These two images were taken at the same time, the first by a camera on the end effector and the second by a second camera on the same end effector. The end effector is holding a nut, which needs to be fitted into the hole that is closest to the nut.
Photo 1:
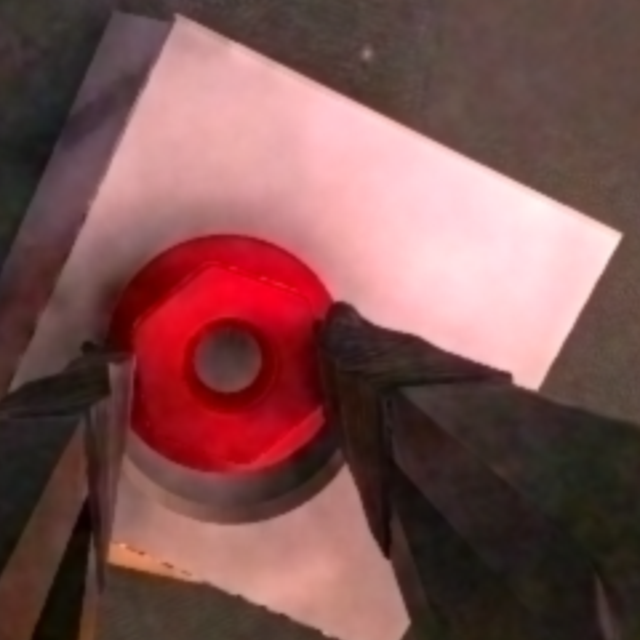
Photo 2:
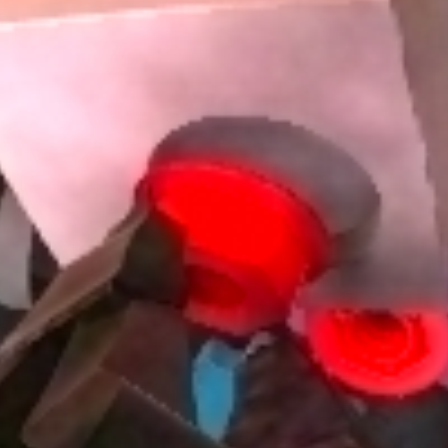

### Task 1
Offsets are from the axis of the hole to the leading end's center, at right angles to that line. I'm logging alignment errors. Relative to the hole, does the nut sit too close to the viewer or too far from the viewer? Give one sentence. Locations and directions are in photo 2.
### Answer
It sits too far from the viewer.
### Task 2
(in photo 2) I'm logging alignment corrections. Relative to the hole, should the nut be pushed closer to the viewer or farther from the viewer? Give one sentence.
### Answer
It should be pushed closer to the viewer.
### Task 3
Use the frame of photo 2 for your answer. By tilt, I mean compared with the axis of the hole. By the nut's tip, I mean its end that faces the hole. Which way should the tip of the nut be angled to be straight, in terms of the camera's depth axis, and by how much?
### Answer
Away from the camera, 5°
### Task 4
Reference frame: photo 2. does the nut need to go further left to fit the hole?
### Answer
no
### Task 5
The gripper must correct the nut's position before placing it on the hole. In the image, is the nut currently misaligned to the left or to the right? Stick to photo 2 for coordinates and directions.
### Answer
To the left
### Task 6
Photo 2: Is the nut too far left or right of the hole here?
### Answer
left
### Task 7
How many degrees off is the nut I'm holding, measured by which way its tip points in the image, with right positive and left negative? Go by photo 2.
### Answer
4°
